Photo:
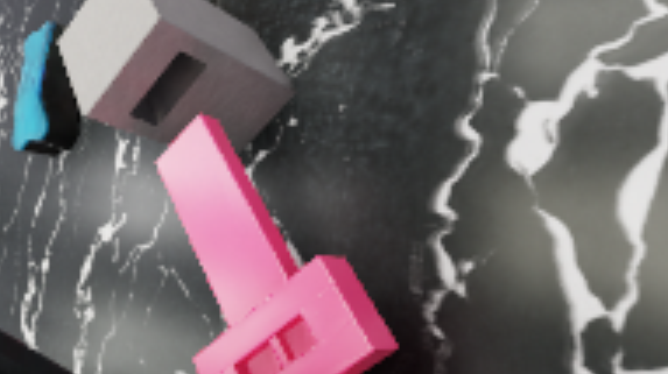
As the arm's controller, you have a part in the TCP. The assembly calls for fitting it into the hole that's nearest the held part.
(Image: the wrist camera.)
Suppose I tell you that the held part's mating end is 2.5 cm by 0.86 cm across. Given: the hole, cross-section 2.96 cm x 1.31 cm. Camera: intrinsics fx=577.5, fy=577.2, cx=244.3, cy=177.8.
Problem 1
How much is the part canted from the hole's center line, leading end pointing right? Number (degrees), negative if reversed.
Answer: 0
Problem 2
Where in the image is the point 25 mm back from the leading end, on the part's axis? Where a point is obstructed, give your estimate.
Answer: (214, 198)
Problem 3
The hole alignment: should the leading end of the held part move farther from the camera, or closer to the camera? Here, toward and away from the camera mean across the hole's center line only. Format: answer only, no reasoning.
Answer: closer
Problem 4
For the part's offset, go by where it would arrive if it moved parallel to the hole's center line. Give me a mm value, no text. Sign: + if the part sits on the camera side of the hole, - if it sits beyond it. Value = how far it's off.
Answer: -9.4
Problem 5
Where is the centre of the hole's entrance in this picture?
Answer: (168, 90)
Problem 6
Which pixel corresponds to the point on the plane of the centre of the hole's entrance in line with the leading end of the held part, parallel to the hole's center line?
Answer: (170, 111)
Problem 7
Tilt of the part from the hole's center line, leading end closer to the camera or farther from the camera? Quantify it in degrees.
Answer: 5 degrees closer
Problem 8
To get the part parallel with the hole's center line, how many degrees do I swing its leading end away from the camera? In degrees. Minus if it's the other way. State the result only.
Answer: 5
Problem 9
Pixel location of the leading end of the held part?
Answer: (185, 140)
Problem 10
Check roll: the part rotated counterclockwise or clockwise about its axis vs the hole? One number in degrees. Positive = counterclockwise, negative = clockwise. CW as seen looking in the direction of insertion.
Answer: 1
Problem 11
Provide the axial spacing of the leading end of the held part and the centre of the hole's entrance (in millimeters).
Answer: 15.4
